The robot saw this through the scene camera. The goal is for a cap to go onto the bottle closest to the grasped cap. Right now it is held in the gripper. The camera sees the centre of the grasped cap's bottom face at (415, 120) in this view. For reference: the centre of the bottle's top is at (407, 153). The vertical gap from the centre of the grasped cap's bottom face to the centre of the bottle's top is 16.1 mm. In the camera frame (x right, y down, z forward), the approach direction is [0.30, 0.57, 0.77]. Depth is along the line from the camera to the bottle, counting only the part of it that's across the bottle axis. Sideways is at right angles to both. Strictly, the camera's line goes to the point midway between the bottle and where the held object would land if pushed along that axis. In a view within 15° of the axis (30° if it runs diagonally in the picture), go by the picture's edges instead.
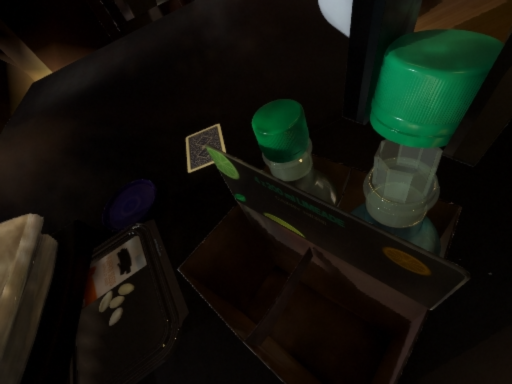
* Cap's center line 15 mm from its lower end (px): (436, 68)
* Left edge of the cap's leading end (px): (370, 113)
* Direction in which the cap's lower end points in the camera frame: [0.14, 0.64, 0.76]
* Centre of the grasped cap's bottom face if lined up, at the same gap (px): (416, 116)
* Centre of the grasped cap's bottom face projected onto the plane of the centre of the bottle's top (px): (406, 157)
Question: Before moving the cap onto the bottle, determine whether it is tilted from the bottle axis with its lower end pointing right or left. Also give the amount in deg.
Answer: Left, 7°
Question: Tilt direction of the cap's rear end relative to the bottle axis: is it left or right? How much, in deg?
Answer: Right, 7°
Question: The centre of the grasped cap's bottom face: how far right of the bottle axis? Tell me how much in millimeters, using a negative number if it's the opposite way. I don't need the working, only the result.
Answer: 0.0
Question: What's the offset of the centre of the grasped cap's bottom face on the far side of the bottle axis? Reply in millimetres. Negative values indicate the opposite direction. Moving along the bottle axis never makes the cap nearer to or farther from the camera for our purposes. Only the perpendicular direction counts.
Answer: -1.9
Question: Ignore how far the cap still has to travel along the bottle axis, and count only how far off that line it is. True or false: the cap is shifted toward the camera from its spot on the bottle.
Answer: True
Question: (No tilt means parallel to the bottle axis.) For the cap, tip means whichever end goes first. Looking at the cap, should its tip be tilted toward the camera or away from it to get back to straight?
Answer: away
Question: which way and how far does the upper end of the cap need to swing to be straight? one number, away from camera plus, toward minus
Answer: -8°
